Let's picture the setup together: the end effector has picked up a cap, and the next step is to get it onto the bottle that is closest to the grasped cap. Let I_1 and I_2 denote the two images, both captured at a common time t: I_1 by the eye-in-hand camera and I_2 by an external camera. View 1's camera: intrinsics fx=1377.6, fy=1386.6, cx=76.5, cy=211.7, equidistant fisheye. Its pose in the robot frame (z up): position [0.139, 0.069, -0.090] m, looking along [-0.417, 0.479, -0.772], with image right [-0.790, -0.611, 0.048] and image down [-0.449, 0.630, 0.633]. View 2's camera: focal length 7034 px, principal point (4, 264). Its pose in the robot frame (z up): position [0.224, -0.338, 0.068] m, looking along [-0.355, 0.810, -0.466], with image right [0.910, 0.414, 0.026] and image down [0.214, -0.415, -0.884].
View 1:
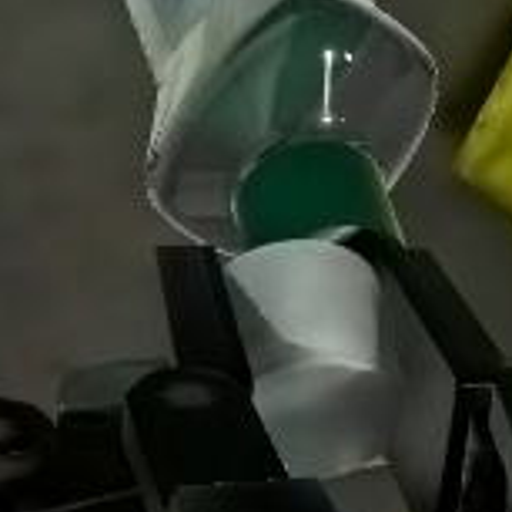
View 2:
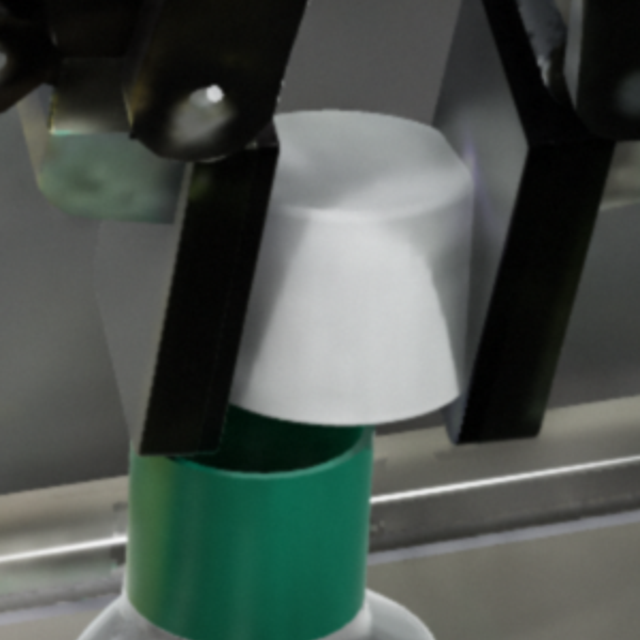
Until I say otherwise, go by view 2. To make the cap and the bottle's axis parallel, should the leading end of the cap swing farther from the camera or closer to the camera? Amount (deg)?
4° farther
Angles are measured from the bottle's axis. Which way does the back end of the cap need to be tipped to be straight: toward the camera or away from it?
The back end needs to be tipped toward the camera.
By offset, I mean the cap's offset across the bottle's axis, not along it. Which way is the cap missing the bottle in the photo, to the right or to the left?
It's missing it to the right.
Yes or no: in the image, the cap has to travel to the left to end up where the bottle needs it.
Yes
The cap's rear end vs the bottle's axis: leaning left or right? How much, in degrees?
1° left
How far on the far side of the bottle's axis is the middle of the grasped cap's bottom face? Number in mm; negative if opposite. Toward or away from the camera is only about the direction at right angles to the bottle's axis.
1.3
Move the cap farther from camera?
No
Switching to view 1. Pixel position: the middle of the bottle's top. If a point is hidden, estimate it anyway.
(333, 283)
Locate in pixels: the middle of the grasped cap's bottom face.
(288, 305)
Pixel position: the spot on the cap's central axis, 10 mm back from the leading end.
(300, 369)
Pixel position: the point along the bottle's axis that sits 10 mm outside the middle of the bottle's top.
(348, 339)
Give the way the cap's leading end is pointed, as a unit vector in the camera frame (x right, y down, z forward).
[-0.04, -0.69, 0.72]
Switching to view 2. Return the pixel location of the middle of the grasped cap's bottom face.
(333, 368)
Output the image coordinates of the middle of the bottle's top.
(253, 418)
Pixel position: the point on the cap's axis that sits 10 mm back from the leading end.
(337, 257)
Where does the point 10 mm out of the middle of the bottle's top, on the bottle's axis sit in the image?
(258, 311)
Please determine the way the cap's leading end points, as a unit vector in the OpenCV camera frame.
[-0.02, 0.92, 0.40]
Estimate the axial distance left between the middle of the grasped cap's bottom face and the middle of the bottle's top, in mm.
4.4
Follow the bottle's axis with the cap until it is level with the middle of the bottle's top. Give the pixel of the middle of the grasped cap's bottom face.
(330, 414)
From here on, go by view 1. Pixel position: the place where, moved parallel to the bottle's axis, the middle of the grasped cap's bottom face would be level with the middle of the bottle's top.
(282, 281)
